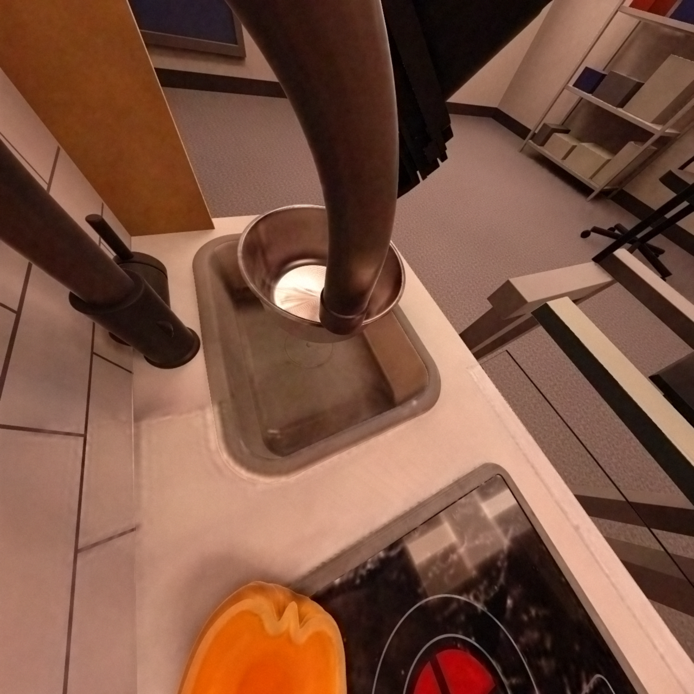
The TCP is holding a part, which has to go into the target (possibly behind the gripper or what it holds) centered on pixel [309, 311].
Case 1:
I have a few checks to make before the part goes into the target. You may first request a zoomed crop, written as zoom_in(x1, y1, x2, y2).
zoom_in(200, 160, 590, 550)
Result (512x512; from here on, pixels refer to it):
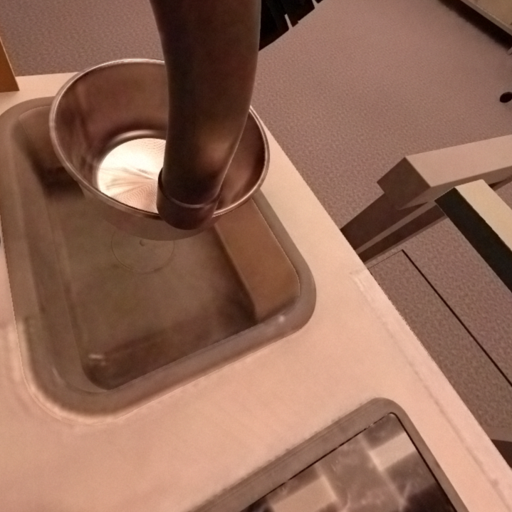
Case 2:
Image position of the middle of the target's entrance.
(144,198)
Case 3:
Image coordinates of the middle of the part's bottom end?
(158,181)
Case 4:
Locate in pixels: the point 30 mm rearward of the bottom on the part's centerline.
(164,149)
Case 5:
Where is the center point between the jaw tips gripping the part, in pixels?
(174,94)
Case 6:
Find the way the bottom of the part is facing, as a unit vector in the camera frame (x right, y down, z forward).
[-0.23, 0.43, 0.87]
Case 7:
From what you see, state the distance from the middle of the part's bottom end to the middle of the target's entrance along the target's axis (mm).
10 mm
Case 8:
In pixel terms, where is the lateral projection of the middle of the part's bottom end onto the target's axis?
(144,189)
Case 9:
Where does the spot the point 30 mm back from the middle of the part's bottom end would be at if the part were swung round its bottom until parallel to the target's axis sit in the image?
(161,148)
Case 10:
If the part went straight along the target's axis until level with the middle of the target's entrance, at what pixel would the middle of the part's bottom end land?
(157,190)
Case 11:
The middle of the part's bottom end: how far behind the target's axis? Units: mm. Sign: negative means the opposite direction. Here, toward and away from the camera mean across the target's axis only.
9
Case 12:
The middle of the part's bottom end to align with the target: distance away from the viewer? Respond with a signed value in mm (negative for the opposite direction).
-9
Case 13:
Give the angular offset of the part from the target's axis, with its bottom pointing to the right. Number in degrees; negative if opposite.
-4
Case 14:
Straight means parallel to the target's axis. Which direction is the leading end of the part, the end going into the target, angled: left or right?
left
